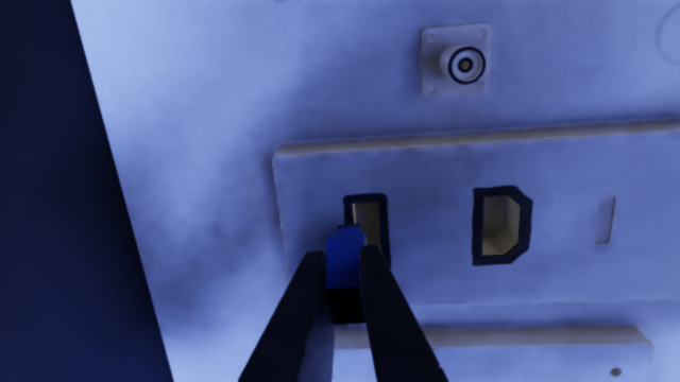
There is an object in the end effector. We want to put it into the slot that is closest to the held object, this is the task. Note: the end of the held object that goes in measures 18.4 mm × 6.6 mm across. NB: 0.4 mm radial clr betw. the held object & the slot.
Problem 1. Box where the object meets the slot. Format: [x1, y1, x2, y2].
[260, 170, 440, 350]
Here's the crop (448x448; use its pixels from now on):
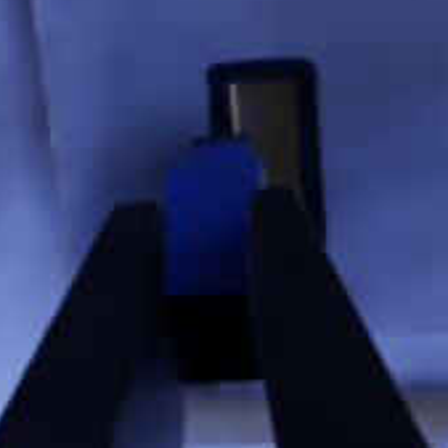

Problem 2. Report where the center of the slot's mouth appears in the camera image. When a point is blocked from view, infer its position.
(267, 159)

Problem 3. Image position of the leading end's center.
(232, 208)

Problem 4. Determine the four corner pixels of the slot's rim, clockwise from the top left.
(228, 82), (295, 79), (304, 232), (240, 234)

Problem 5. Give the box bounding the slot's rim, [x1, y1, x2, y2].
[228, 79, 304, 234]

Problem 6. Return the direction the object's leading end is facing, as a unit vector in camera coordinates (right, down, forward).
[0.07, -0.33, 0.94]

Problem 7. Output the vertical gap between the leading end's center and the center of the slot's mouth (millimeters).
3.2 mm

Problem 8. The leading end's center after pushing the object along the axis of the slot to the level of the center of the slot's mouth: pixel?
(233, 195)

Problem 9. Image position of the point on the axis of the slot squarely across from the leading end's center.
(266, 172)

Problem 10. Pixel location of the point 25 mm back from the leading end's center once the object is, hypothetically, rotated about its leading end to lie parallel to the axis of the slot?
(220, 338)

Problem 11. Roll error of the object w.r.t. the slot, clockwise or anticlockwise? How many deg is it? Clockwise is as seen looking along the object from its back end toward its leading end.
Anticlockwise, 3°

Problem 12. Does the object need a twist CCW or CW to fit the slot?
It needs a 3° twist CW.

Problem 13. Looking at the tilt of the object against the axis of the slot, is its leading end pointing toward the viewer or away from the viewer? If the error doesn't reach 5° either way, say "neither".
neither

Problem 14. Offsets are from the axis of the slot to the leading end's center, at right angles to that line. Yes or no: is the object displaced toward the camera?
No

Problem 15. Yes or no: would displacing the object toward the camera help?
Yes

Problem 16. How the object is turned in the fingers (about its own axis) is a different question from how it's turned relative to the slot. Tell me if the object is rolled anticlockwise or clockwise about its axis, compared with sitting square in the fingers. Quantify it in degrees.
Clockwise, 1°

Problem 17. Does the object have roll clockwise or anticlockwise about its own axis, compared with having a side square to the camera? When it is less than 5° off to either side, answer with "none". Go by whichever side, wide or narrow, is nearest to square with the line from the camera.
Anticlockwise
